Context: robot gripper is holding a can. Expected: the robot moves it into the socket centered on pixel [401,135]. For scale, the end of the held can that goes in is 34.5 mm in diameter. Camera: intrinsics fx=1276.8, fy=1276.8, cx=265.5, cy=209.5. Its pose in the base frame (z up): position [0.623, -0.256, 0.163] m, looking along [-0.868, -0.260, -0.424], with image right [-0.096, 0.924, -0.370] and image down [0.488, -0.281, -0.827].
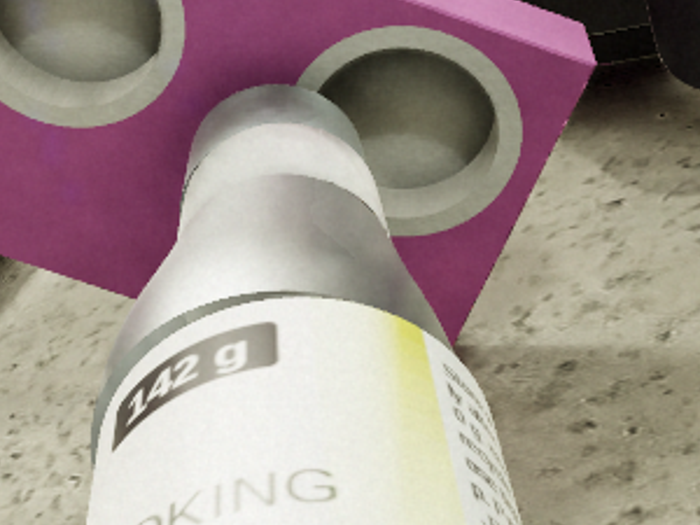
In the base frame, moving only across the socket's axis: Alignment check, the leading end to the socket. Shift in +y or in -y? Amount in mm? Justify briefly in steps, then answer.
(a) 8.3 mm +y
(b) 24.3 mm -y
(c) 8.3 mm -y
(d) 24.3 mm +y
Move right ≈ 23.7 mm, along [0.00, 0.90, -0.43]
Move away from the camera ≈ -6.8 mm, along [0.00, -0.43, -0.90]
y: 23.7 × 0.9 + -6.8 × -0.43 = 24.3 mm
=> d
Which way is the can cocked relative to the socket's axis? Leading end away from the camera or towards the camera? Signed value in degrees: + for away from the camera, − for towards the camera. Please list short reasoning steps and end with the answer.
Leading end at (276, 159)
50 mm back along its center line: (284, 299)
If it were straight, that would be at (248, 300)
The difference has a component of 4.0 px towards the camera
At about 5.2 px/mm, that's 4.0 / 5.2 = 0.8 mm
Its back end leans asin(0.8 / 50) = 1° that way, so its leading end points away from the camera
=> +1
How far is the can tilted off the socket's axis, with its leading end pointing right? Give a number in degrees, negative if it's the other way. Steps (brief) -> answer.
Leading end at (276, 159)
50 mm back along its center line: (284, 299)
If it were straight, that would be at (248, 300)
The difference has a component of 35.8 px right
At about 6.22 px/mm, that's 35.8 / 6.22 = 5.8 mm
Its back end leans asin(5.8 / 50) = 7° that way, so its leading end points left
=> -7
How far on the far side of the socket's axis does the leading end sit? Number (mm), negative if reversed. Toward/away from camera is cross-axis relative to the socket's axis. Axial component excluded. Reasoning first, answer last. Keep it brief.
Leading end at (276, 159), socket at (401, 135)
Gap along the axis ≈ 2.0 mm
Pushed straight in, it lands at (276, 154)
Its miss has a component of 31.5 px away from the camera
Scale that way ≈ 4.62 px/mm
Offset = 31.5 / 4.62 = 6.8 mm
=> +6.8
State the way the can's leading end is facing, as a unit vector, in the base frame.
[-0.99, -0.11, 0.04]
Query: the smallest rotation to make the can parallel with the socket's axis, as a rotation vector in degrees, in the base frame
[0, -2, -6]
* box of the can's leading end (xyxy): [190, 82, 361, 232]
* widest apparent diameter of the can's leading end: 172 px
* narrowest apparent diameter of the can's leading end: 150 px
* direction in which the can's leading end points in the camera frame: [-0.02, -0.48, 0.88]
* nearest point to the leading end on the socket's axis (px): (401, 140)
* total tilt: 7°
